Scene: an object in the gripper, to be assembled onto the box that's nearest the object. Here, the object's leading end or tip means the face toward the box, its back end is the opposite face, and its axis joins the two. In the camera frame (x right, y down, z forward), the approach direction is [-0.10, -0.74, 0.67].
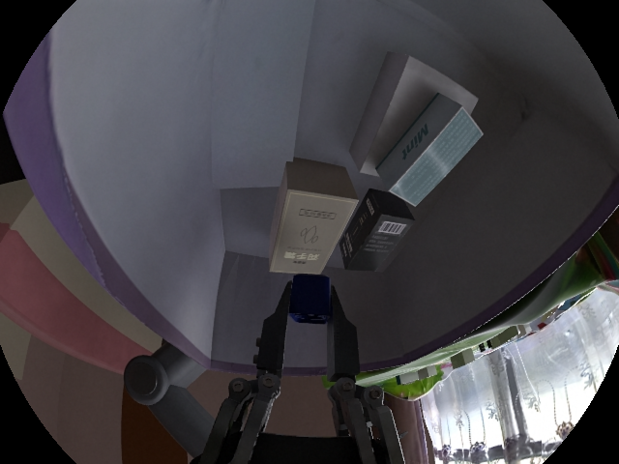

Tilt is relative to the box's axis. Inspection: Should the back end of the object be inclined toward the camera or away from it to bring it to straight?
The back end should be inclined 12° toward the camera.

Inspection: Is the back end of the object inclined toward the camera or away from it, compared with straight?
The back end is inclined 12° away from the camera.

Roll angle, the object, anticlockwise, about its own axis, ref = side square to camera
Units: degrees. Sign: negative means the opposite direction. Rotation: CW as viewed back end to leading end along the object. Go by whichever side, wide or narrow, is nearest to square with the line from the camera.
2

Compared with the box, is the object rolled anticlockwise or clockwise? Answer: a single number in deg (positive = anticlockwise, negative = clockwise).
17

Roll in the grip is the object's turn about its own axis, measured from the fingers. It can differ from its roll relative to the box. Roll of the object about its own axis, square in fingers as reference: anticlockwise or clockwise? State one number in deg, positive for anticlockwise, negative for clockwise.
7

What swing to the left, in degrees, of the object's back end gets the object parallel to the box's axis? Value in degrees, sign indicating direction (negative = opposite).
-11
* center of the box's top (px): [307, 241]
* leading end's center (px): [312, 284]
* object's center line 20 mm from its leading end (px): [310, 312]
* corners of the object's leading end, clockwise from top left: [291, 271], [331, 274], [328, 293], [298, 291]
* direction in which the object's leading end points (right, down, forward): [0.07, -0.87, 0.49]
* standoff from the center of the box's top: 37.6 mm
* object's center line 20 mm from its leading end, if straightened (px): [315, 310]
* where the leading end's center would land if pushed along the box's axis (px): [307, 242]
